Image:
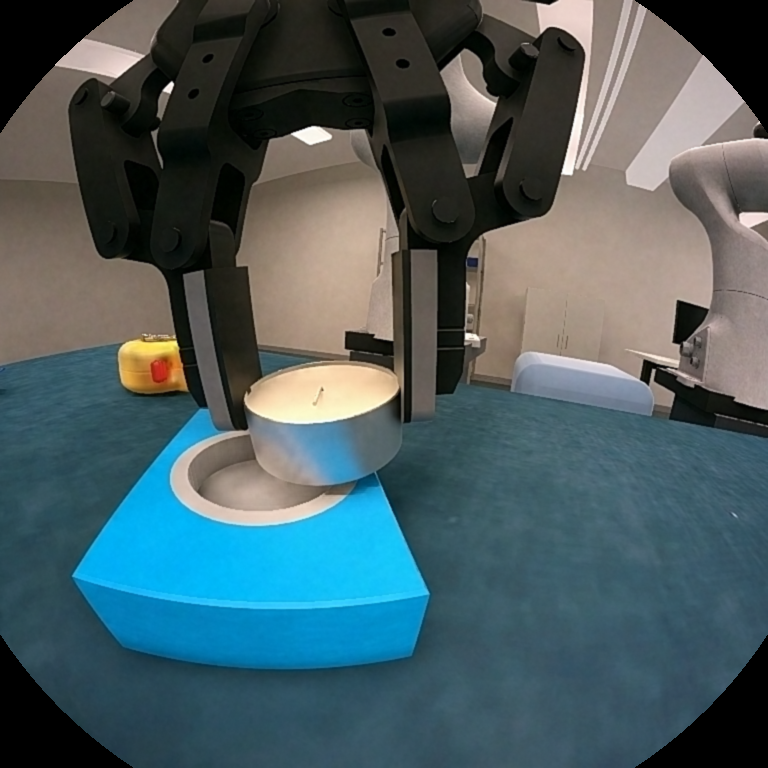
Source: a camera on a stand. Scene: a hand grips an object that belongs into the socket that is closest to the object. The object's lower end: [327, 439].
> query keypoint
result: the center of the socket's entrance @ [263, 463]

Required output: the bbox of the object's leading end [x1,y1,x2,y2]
[255, 407, 402, 486]
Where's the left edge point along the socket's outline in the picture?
[190, 463]
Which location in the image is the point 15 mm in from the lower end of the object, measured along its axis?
[321, 384]
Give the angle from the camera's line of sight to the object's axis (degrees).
59.2°
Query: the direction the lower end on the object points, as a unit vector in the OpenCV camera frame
[0.03, 0.93, 0.37]
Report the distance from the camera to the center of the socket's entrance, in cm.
8.2 cm
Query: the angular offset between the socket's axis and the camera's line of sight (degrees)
61.4°
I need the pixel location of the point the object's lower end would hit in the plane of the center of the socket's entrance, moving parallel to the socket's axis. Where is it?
[327, 458]
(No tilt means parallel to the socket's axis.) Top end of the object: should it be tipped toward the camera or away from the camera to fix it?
away
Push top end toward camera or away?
away
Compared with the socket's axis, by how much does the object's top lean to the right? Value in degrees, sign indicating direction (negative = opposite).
-7.5
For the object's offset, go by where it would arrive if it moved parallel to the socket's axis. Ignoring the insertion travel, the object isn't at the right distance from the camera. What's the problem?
It's too far from the camera.
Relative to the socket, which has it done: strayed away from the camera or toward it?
away
